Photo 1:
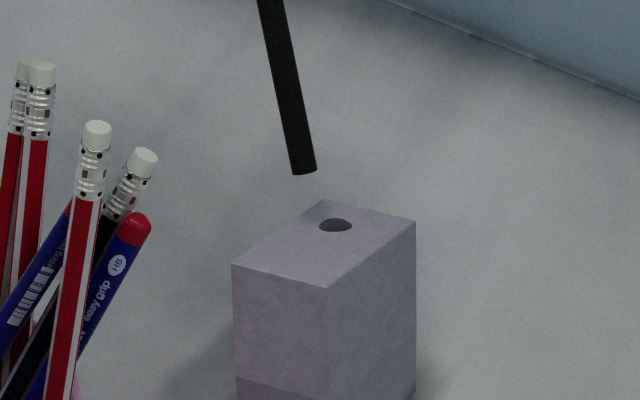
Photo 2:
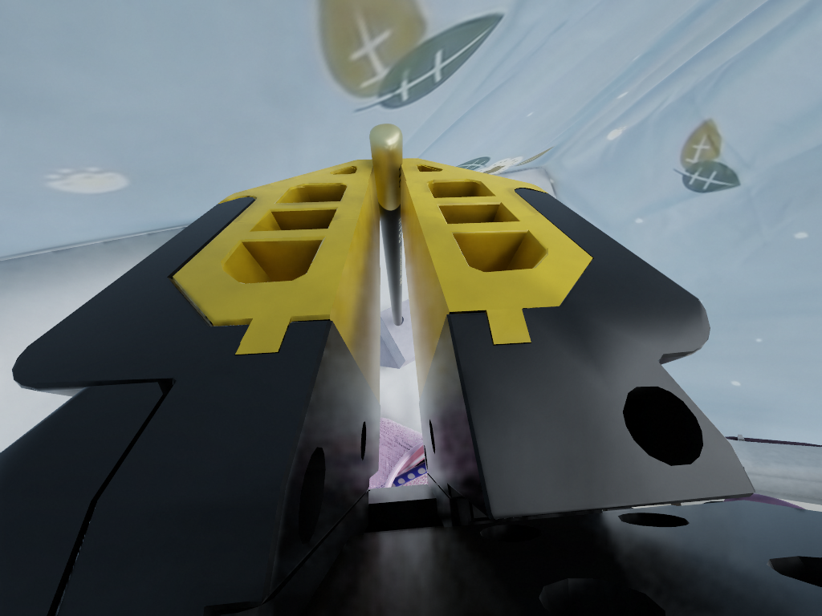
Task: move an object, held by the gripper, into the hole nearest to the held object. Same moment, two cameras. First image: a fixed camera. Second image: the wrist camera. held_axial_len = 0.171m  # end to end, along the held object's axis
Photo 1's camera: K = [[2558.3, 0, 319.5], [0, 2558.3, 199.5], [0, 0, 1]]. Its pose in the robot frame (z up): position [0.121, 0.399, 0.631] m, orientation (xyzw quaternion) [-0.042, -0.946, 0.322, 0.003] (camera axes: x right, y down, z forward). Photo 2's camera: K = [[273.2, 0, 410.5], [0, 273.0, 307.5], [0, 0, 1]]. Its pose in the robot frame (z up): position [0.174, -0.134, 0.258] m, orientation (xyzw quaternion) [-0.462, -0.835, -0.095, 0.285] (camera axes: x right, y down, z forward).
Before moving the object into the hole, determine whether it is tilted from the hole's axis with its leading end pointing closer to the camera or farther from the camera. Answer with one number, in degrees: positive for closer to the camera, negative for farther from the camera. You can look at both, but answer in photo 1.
5
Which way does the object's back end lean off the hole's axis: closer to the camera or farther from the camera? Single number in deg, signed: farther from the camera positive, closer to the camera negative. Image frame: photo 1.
5
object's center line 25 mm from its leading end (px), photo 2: (397, 313)
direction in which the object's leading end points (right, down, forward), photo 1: [0.19, 0.92, 0.34]
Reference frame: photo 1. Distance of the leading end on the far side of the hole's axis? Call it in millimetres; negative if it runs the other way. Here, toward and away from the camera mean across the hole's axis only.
-0.6
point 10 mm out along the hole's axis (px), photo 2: (400, 316)
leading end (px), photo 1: (304, 170)
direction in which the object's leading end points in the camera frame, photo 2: [-0.03, 0.28, 0.96]
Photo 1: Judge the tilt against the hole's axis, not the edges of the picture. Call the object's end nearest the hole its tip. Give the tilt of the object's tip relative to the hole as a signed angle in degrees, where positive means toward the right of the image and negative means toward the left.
+10°
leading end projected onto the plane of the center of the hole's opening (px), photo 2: (394, 328)
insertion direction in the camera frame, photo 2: [-0.18, 0.38, 0.91]
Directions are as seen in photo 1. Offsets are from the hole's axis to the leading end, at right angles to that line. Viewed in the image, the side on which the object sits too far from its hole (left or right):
Left
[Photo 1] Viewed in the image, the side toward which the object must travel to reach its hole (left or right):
Right
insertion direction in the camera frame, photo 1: [0.02, 0.91, 0.42]
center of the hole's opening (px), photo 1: (335, 225)
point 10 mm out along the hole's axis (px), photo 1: (334, 192)
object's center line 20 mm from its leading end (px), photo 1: (290, 103)
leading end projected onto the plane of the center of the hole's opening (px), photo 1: (306, 226)
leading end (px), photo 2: (397, 321)
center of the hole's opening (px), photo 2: (398, 320)
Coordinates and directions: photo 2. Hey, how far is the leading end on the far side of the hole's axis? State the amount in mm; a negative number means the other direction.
-8.2
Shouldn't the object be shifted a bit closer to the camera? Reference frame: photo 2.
No
